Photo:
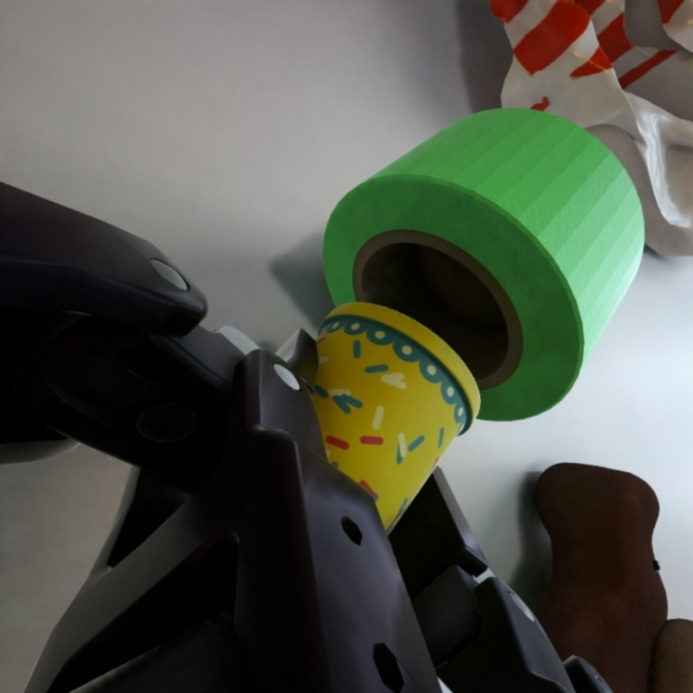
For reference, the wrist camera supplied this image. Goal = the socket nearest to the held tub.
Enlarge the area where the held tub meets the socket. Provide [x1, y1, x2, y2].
[170, 110, 560, 500]
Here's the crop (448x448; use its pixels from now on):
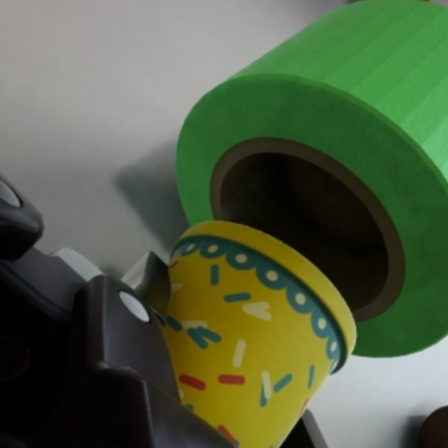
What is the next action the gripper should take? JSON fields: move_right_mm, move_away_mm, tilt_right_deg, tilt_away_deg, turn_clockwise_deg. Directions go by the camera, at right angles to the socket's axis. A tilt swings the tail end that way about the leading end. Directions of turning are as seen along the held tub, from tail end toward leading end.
{"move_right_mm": -3.6, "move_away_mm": -1.7, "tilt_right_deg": -6, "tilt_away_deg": -1, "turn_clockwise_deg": 0}
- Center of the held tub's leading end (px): (261, 296)
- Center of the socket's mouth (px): (294, 238)
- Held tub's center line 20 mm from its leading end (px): (214, 362)
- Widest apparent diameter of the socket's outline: 196 px
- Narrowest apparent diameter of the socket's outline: 124 px
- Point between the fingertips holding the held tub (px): (197, 362)
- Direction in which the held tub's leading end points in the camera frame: [0.57, -0.68, 0.46]
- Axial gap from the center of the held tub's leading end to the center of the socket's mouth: 1.84 cm
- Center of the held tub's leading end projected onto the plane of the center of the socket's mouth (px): (302, 251)
